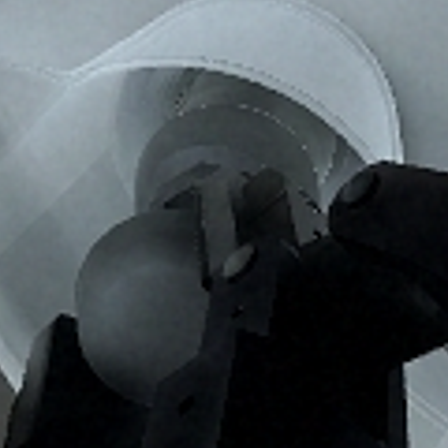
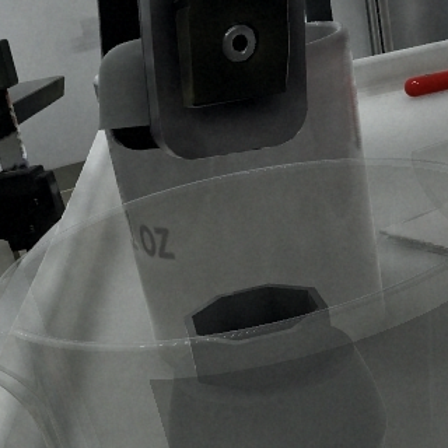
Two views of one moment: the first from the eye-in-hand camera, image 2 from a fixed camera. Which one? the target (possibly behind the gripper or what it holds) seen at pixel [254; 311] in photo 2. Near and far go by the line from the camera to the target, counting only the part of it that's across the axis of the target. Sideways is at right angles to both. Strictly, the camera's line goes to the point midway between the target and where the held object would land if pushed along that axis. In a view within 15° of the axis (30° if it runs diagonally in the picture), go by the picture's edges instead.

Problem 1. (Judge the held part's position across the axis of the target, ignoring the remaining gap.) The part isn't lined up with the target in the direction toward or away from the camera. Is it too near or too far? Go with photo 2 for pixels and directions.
Too far
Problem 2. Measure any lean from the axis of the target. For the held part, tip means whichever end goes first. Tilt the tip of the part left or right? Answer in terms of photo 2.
Right
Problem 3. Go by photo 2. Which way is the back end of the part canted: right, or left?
It's canted right.
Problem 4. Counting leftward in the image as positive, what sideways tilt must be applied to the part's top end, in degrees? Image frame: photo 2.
6.0°
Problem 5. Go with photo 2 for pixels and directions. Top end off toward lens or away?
away
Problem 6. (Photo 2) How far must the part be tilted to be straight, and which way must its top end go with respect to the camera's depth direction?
10.0 degrees, top end toward the camera
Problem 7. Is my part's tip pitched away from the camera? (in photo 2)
No.
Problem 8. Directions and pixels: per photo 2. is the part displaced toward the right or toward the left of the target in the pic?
toward the left
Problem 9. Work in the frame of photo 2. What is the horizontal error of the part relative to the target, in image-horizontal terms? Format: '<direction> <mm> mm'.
left 3.4 mm
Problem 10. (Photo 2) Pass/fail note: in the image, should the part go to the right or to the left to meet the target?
To the right
